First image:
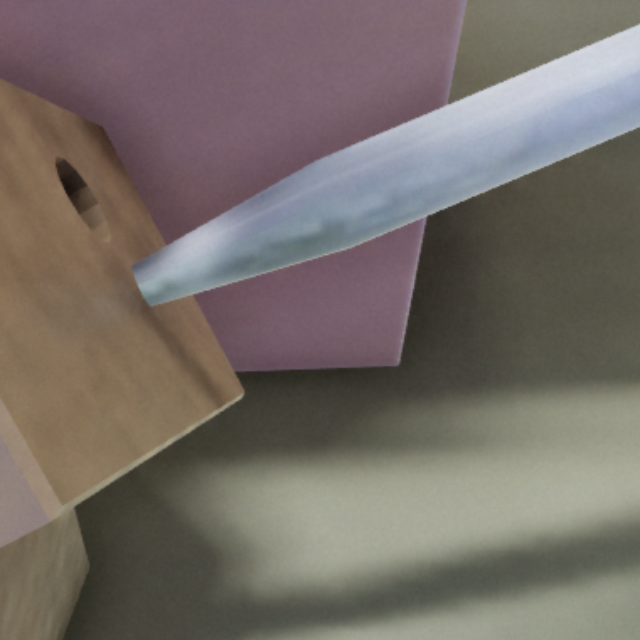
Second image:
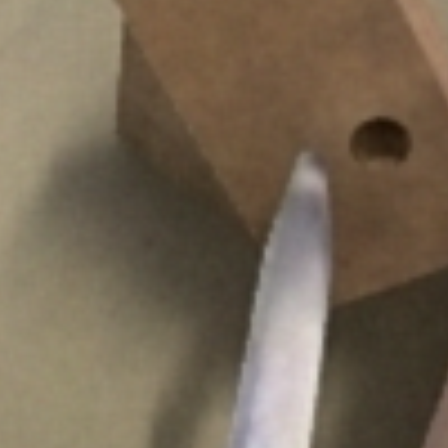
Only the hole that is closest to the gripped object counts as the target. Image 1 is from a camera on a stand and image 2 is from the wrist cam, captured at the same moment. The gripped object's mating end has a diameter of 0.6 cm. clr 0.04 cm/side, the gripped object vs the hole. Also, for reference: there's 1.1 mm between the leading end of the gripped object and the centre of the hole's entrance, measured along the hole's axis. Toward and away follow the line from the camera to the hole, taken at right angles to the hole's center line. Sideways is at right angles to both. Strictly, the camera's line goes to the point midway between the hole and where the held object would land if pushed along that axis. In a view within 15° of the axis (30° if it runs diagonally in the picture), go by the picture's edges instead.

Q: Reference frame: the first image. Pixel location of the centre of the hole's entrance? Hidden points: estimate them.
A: [83, 200]

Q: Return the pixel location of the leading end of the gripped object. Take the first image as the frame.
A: [141, 286]

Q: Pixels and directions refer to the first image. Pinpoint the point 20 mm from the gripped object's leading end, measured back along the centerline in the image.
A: [396, 174]

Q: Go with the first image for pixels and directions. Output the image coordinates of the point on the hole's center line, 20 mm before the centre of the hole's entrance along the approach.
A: [326, 63]

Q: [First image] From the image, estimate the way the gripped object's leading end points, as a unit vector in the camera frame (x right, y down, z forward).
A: [-0.92, 0.40, 0.02]

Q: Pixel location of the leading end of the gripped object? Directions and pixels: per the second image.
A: [311, 163]

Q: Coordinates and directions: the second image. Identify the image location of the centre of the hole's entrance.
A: [380, 144]

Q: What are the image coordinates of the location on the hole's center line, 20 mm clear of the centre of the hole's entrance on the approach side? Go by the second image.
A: [379, 251]

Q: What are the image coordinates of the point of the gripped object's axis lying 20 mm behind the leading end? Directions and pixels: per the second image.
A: [295, 292]

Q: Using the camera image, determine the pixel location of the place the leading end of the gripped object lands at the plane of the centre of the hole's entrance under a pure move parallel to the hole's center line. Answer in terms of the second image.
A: [311, 158]

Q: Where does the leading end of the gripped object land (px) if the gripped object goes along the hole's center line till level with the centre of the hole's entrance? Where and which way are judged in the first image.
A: [128, 293]

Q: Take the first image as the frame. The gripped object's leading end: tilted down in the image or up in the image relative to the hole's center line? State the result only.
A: up

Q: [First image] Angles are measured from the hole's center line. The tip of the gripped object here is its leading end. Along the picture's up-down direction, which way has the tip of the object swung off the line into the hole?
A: Upward

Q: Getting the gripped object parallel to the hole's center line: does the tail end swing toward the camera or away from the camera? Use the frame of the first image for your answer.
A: toward

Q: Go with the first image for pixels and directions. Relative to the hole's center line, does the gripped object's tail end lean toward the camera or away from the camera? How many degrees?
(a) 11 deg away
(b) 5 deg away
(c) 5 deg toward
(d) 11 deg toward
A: b

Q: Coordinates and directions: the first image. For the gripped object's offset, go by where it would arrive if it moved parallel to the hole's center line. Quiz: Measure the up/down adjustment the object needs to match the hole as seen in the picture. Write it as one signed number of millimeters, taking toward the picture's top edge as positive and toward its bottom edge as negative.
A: +7.2 mm

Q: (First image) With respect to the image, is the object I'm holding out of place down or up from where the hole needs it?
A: down
